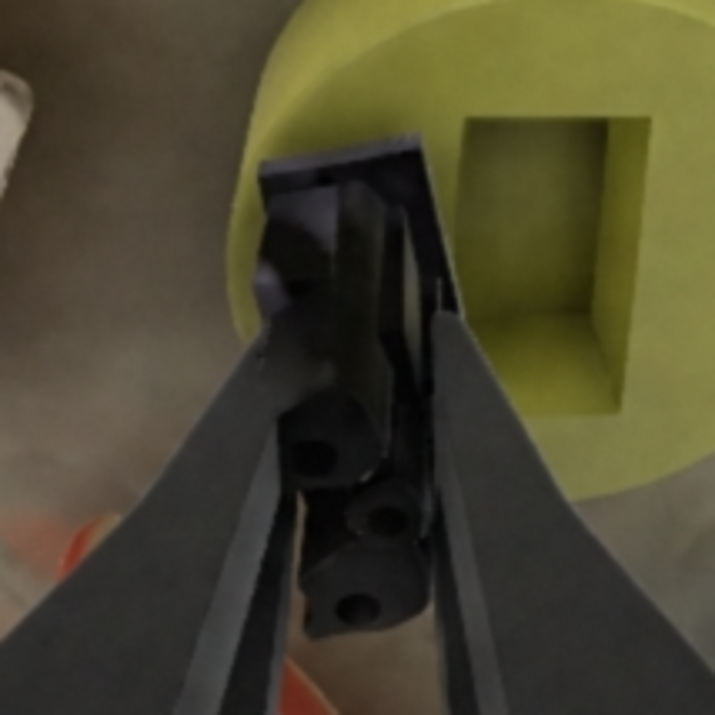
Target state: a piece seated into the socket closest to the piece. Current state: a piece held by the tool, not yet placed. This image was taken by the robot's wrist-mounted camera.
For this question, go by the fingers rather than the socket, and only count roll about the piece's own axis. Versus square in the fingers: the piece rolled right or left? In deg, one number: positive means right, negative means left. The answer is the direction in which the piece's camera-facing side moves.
-12

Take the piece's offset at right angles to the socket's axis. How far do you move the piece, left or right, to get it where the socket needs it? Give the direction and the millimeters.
19.7 mm right

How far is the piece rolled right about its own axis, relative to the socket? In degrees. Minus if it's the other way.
-12

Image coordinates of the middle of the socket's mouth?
(544, 275)

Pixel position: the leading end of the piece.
(375, 289)

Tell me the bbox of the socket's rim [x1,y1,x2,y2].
[447, 116, 654, 417]

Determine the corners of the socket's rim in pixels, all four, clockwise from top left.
(458, 117), (654, 116), (620, 415), (447, 417)

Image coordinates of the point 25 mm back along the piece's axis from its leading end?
(377, 497)

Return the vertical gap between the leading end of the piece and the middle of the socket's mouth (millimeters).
1.1 mm

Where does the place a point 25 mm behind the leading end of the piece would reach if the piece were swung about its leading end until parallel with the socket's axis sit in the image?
(377, 495)

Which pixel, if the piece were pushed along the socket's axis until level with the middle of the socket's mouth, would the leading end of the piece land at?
(375, 282)

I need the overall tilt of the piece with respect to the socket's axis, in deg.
1°
